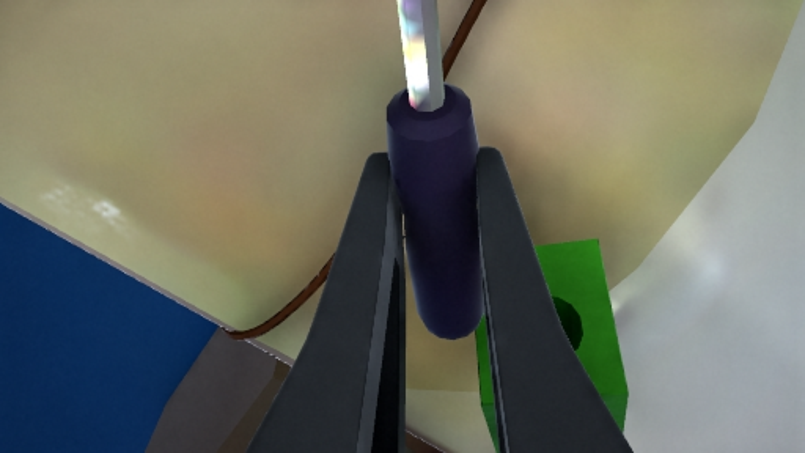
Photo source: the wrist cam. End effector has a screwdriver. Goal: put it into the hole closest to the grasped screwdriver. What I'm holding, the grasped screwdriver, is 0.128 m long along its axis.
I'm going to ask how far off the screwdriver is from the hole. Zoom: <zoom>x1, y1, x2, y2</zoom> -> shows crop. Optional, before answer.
<zoom>190, 3, 640, 453</zoom>
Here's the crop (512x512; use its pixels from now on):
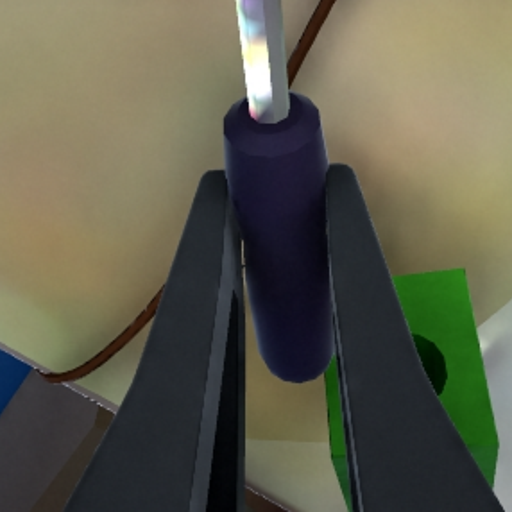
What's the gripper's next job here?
Tilt the screwdriver's back end 6 degrees to the left and 5 degrees toward the viewer, pivoting on its leading end. Move the screwdriver 17.0 mm to the right and 4.6 mm toward the viewer. Then push it straight in.
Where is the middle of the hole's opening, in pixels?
(404, 370)
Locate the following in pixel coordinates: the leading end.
(298, 356)
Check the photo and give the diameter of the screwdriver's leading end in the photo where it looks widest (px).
69 px
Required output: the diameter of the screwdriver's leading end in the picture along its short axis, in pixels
59 px
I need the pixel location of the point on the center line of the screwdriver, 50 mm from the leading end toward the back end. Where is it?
(274, 142)
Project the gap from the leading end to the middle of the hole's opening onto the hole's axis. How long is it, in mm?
3.9 mm
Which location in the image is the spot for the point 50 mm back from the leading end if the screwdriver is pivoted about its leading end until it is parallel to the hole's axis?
(238, 173)
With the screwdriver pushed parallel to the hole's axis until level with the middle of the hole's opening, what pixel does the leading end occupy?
(301, 366)
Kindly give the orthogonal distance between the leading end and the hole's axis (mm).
17.6 mm
